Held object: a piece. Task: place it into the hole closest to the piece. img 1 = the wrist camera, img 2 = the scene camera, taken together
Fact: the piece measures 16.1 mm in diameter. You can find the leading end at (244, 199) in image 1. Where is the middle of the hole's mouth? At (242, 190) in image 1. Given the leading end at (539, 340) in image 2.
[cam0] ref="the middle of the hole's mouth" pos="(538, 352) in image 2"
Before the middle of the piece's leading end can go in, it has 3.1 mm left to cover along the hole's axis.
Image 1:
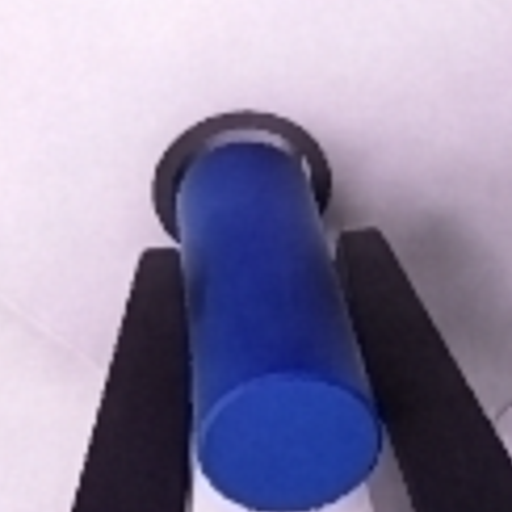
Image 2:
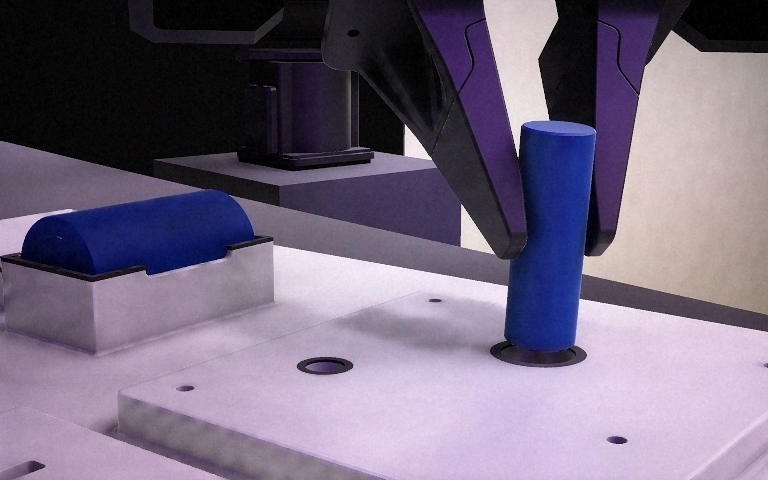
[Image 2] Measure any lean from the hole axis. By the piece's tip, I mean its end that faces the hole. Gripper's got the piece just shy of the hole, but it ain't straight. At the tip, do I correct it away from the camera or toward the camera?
Toward
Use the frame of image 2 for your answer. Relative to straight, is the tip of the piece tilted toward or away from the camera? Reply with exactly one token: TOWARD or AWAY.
AWAY
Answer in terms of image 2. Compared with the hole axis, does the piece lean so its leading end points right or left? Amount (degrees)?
left, 2.9 degrees
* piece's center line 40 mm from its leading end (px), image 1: (279, 390)
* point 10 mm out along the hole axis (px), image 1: (251, 234)
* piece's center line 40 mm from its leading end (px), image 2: (554, 168)
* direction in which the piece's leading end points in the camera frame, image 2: [-0.05, 0.96, 0.27]
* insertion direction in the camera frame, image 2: [-0.01, 0.98, 0.20]
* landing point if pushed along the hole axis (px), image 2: (538, 352)
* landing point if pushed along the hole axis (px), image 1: (242, 186)
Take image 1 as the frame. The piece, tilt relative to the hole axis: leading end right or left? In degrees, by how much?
right, 0.8 degrees
